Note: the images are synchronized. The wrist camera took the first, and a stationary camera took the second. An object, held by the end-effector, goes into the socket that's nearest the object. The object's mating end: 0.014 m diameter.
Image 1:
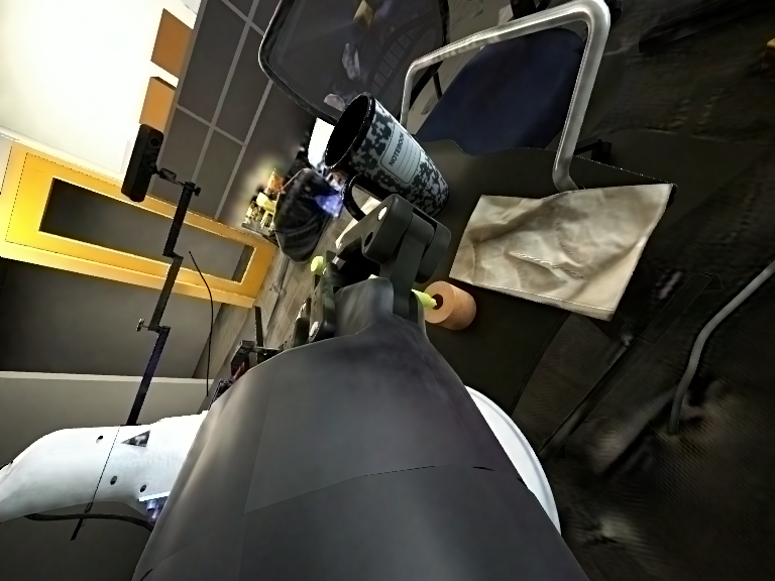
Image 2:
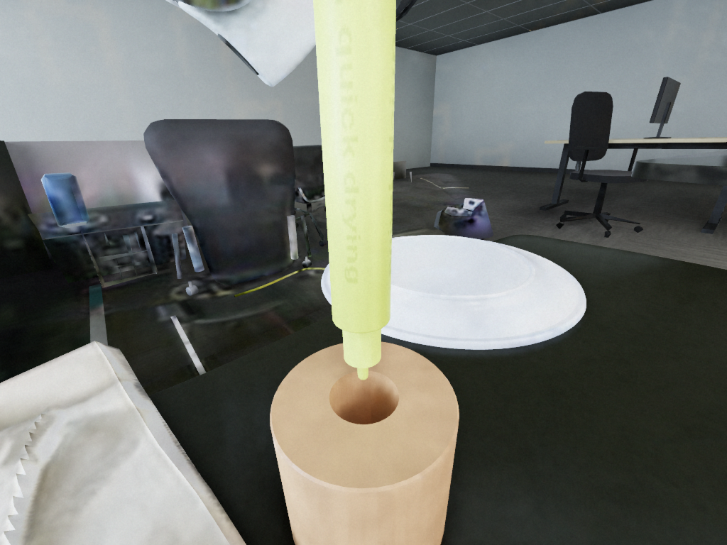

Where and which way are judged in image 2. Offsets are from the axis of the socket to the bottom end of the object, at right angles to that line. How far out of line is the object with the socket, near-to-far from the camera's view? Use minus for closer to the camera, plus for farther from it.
+3.9 mm

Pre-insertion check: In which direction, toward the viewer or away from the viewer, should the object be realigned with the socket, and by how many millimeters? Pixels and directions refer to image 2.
Toward the viewer, 3.9 mm

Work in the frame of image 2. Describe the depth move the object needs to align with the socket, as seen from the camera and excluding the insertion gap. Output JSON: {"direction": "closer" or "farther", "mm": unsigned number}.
{"direction": "closer", "mm": 3.9}

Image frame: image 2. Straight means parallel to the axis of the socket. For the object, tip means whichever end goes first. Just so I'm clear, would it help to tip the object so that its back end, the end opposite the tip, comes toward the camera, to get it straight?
Yes
